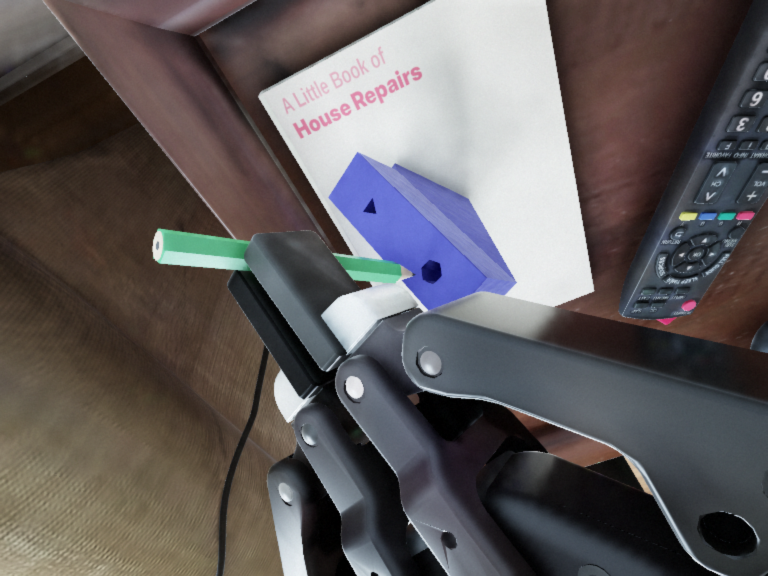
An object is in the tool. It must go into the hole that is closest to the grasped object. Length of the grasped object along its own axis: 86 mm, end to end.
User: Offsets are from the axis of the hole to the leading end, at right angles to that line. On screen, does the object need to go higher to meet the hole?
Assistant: Yes
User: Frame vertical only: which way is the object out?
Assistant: Toward the bottom
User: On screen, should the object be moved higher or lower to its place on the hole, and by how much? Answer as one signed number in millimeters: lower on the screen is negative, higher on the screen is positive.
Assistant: +1.8 mm
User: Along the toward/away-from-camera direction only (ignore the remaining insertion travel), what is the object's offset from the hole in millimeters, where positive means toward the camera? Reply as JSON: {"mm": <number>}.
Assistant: {"mm": -5.7}
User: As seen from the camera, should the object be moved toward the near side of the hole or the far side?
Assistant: near
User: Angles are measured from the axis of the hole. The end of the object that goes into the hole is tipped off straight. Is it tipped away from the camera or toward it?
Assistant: toward
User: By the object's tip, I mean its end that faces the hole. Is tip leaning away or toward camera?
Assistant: toward
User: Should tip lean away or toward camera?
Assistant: away
